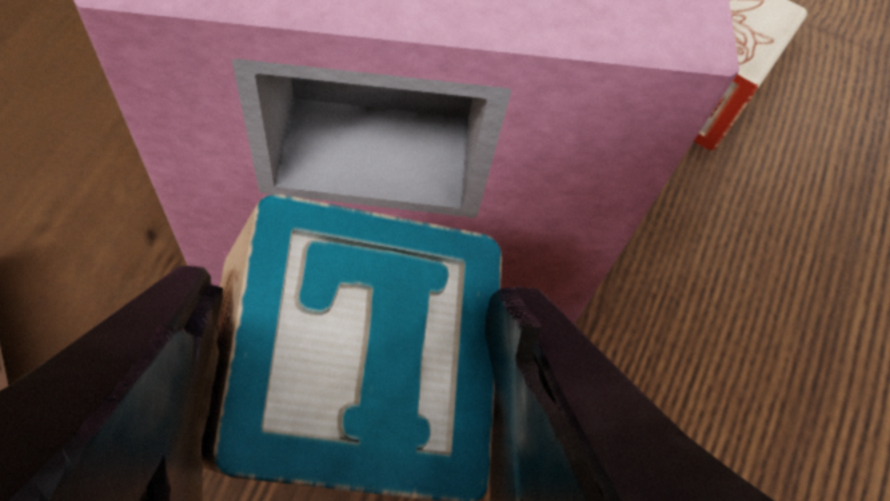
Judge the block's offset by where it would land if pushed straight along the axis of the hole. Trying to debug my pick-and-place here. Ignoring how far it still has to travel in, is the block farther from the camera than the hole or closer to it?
Closer

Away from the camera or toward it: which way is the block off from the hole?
toward

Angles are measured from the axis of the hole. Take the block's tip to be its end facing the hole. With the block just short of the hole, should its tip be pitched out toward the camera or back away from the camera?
Back away from the camera

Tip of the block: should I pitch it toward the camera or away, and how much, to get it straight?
Away, 11°
